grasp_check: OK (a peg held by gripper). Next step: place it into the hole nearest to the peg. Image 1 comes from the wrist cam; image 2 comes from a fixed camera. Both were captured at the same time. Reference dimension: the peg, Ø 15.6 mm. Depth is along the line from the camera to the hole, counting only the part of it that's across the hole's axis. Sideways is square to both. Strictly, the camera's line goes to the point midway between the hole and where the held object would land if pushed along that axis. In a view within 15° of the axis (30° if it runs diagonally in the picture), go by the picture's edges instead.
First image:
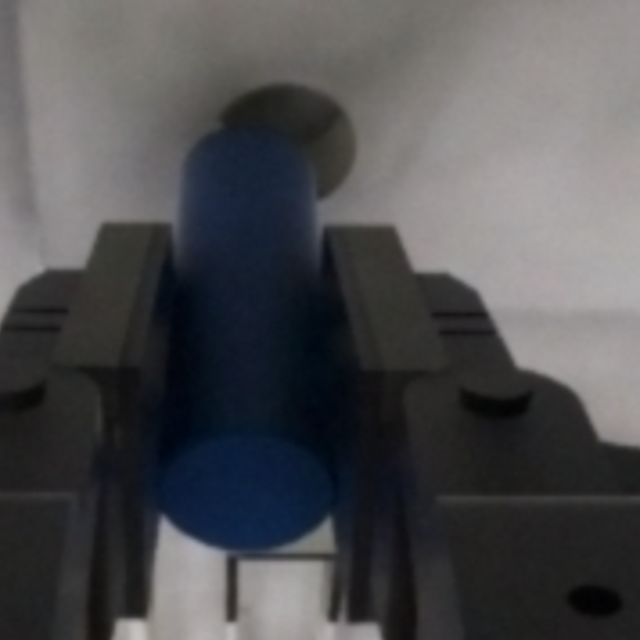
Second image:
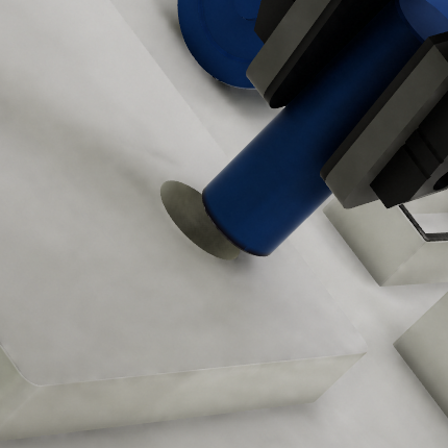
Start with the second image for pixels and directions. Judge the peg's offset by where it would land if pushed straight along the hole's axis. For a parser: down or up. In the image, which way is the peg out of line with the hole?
down

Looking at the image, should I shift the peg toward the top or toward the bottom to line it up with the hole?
Shift it toward the top of the image.
